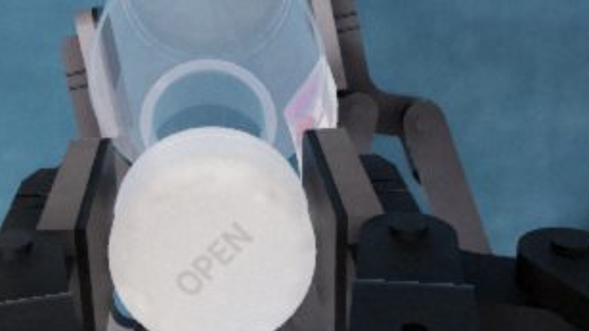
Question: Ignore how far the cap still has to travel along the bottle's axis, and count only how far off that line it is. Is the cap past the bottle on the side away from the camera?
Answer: No

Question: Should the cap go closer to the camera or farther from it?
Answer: Farther

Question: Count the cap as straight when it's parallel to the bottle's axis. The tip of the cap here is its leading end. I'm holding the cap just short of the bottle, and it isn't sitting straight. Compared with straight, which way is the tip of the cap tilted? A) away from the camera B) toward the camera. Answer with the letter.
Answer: A
